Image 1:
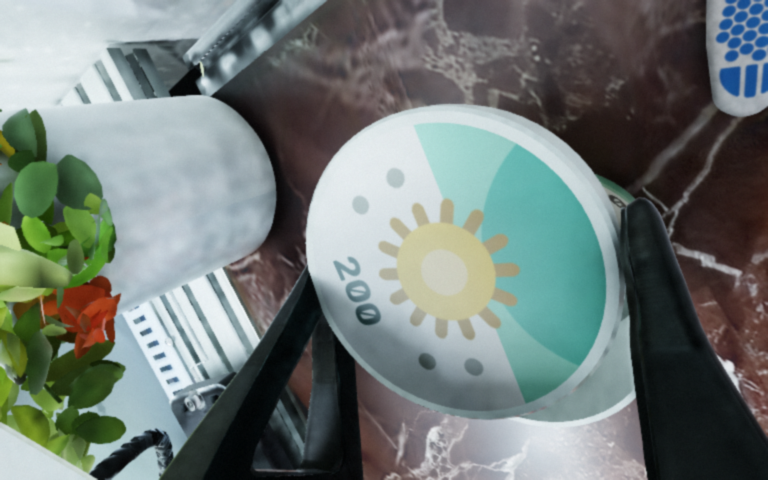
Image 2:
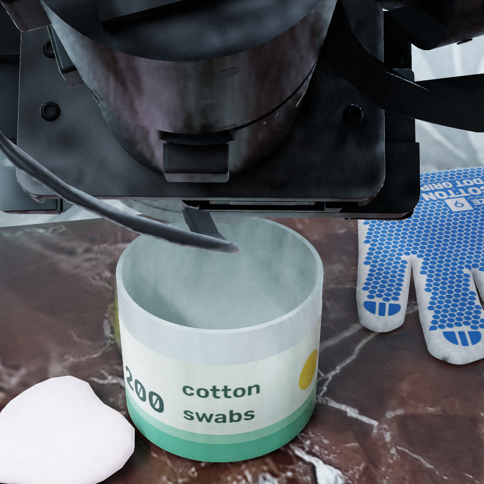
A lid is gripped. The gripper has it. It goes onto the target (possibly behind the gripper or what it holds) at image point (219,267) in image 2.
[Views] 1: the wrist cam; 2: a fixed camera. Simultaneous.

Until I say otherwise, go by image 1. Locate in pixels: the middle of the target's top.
[524, 322]
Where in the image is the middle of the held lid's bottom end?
[459, 257]
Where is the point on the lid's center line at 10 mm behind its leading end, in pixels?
[447, 270]
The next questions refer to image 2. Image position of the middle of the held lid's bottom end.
[208, 168]
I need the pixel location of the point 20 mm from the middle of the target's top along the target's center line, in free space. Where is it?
[219, 222]
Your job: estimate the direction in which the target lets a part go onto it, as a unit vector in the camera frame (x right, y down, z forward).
[0.00, 0.83, 0.55]
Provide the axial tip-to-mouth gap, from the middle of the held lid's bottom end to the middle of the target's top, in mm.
24
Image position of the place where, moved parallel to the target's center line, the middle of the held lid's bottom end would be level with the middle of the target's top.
[209, 221]
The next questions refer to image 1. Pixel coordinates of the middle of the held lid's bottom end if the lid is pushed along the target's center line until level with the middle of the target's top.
[485, 231]
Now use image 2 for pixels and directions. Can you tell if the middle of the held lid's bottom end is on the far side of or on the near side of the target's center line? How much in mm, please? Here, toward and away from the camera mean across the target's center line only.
32 mm to the far side
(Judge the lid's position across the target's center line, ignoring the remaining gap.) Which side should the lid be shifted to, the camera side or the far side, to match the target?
The camera side, 32 mm.
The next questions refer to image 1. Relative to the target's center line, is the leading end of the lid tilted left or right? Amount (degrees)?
0.8° left
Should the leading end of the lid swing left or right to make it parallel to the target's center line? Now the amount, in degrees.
0.8° right
